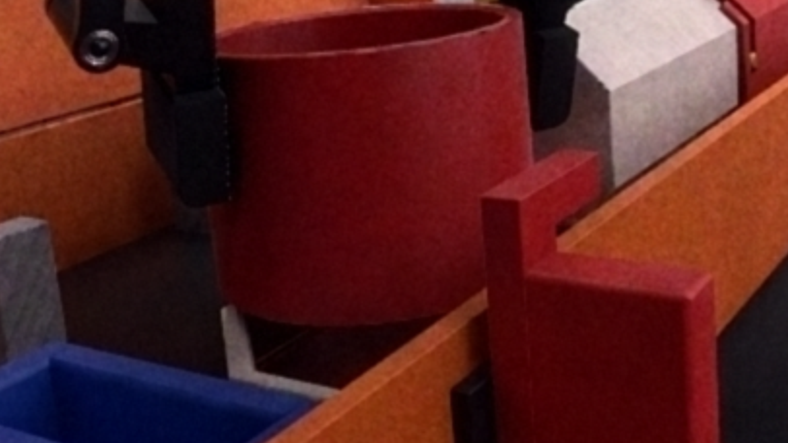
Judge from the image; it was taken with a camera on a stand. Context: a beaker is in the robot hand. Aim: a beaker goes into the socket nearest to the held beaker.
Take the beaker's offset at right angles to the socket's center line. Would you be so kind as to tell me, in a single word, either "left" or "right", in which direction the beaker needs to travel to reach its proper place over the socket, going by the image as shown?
right

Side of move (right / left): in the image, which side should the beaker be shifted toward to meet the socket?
Right

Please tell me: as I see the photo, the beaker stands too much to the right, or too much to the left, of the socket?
Too much to the left

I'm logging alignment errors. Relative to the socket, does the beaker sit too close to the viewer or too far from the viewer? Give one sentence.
It sits too far from the viewer.
